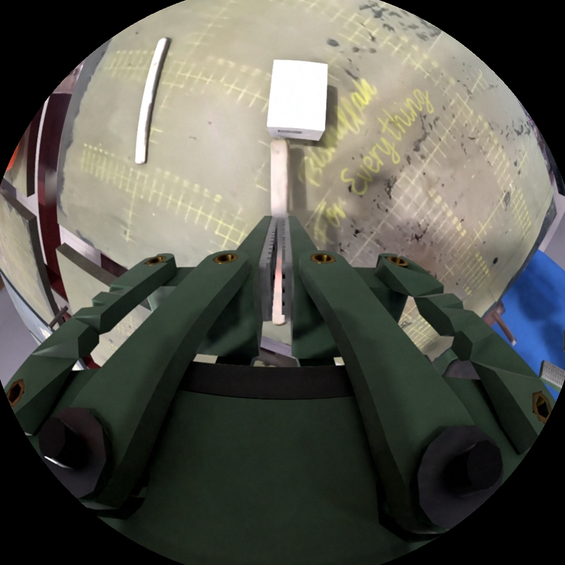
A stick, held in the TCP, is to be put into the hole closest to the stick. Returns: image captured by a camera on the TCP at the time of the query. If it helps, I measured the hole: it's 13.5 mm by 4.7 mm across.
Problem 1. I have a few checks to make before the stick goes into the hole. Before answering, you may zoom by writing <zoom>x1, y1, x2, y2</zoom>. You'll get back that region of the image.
<zoom>230, 100, 330, 200</zoom>
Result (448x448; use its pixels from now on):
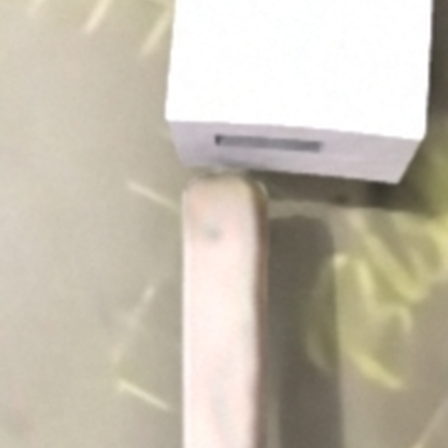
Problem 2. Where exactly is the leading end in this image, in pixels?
(225, 172)
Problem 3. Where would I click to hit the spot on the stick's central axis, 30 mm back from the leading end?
(224, 388)
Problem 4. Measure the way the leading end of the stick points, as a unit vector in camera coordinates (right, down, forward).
[0.00, -0.92, -0.40]
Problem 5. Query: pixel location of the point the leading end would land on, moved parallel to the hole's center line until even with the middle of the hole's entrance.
(226, 158)
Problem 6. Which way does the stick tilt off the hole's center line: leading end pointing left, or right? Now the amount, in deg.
left, 4 deg
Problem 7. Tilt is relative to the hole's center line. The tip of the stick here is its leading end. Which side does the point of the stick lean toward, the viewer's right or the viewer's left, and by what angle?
The viewer's left, 4°
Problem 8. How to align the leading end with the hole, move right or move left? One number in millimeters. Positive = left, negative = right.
-5.2
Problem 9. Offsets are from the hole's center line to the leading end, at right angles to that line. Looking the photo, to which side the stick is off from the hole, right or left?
Left
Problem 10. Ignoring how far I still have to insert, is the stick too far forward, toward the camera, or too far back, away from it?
It's too far back.
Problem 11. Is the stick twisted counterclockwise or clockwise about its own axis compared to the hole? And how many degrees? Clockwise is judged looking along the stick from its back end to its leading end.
clockwise, 10 deg
